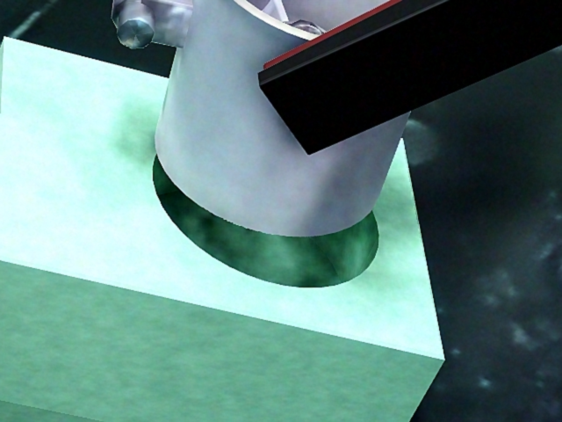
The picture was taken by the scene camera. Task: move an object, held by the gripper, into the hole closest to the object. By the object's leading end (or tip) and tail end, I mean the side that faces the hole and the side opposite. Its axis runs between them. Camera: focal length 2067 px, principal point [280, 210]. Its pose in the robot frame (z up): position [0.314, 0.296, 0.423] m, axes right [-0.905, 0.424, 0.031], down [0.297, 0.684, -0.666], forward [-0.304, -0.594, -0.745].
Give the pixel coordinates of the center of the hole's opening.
[267, 202]
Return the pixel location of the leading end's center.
[268, 160]
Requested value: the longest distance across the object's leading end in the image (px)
233
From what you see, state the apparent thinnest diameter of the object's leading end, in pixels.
139
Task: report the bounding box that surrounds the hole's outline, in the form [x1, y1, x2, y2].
[152, 122, 378, 287]
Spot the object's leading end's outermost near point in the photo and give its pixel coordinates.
[237, 226]
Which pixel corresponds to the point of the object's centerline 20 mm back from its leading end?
[288, 94]
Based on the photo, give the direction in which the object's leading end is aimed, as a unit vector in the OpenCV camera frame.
[-0.25, 0.75, 0.61]
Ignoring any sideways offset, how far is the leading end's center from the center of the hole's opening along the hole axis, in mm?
4.9 mm
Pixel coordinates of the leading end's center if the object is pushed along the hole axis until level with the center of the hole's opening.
[261, 175]
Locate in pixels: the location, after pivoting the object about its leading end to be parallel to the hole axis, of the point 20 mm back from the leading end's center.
[298, 96]
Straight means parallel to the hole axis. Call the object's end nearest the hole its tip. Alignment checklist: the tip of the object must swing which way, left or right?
left
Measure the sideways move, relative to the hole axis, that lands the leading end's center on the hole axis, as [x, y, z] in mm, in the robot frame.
[2.8, 9.4, 1.1]
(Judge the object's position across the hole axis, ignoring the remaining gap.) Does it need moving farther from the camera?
No.
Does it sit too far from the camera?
Yes.
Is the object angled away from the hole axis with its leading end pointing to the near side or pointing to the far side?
Far side
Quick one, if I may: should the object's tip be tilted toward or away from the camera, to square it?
Toward
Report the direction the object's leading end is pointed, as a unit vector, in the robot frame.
[0.26, 0.05, -0.96]
